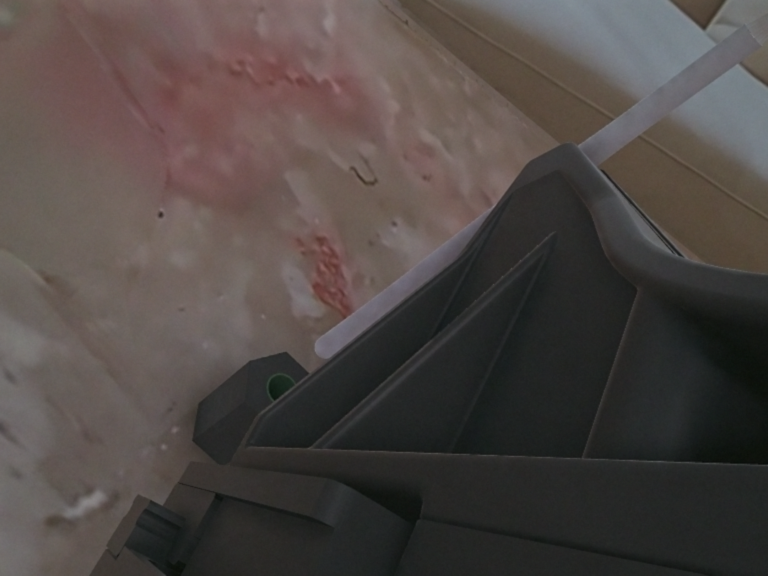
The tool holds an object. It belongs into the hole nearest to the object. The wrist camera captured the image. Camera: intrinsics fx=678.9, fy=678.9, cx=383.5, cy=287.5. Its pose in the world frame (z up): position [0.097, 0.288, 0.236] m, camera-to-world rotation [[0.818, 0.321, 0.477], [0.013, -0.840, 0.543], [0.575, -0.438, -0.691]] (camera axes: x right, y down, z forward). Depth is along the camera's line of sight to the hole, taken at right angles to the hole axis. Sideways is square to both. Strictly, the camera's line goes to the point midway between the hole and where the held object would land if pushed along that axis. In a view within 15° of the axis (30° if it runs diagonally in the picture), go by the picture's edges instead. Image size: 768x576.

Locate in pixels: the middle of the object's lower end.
(320, 351)

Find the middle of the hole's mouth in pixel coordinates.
(282, 389)

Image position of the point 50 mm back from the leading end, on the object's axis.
(433, 268)

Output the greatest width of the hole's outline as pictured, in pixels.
32 px

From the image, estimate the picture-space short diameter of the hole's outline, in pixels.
26 px

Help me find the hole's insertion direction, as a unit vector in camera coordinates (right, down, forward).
[-0.57, 0.44, 0.69]

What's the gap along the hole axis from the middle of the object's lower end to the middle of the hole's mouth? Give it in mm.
41.6 mm

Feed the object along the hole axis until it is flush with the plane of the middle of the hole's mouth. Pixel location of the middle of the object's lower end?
(254, 399)

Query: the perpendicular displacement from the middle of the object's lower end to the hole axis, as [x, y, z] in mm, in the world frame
[9.6, 6.0, 0.0]

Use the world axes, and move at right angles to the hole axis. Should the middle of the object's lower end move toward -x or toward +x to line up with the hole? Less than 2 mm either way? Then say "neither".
+x

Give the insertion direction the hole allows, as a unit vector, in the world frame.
[0.00, 0.00, -1.00]

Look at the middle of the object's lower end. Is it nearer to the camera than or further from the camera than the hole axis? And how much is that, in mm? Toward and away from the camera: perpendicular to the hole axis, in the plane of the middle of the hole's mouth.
Nearer, 11.0 mm

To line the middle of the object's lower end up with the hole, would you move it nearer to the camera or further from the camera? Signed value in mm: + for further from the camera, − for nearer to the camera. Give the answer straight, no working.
11.0

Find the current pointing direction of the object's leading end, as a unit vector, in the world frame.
[-0.01, -0.01, -1.00]

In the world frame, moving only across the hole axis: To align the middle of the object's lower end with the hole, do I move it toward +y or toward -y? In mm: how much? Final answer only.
+y, 6.0 mm

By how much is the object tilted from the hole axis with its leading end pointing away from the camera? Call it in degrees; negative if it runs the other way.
-1

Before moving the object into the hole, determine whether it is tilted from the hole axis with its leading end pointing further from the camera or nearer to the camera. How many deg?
Nearer, 1 degree
